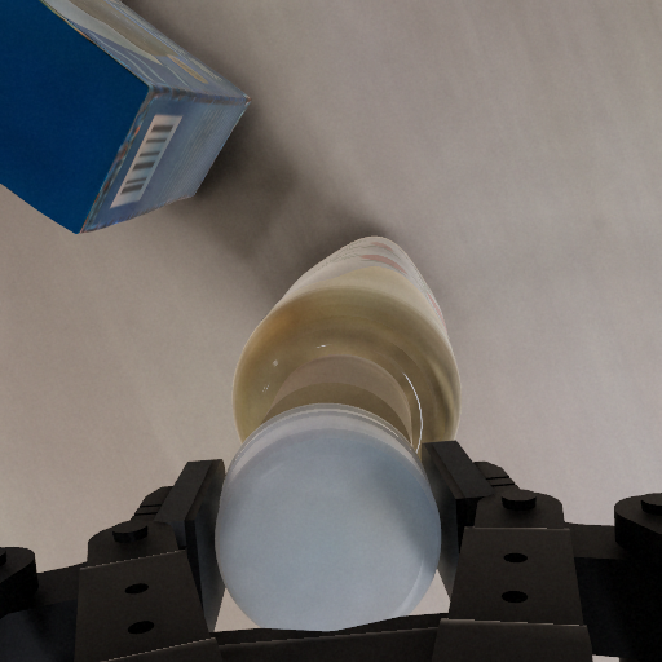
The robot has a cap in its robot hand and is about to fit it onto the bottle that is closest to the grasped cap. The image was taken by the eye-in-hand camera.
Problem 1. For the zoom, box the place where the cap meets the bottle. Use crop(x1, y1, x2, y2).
crop(180, 310, 530, 660)
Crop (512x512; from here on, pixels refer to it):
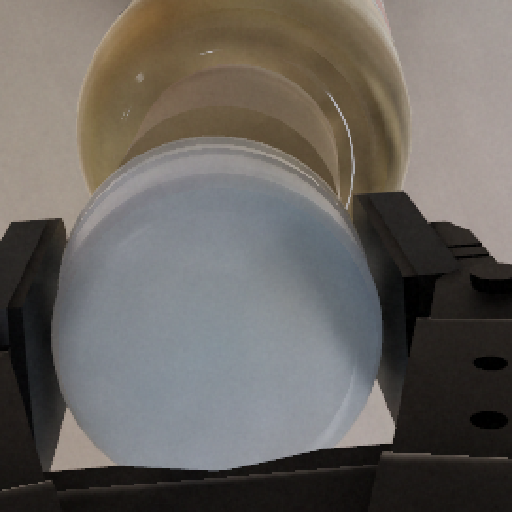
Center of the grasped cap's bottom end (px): [213, 285]
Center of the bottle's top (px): [223, 218]
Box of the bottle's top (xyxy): [107, 105, 341, 327]
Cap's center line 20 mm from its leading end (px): [218, 343]
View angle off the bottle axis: 22 deg
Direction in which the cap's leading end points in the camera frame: [-0.03, -0.12, 0.99]
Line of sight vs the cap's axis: 19 deg
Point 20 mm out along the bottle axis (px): [211, 274]
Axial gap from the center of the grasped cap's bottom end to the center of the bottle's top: 18.5 mm
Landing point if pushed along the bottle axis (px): [224, 233]
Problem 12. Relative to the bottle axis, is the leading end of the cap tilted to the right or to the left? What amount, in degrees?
Left, 5 deg
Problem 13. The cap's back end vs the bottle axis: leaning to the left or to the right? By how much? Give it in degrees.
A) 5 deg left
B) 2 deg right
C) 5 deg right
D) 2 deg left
C
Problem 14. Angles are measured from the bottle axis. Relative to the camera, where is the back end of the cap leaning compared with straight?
Toward the camera
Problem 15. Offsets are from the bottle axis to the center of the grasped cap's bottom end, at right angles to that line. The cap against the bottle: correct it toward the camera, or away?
toward the camera
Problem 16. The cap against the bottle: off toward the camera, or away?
away
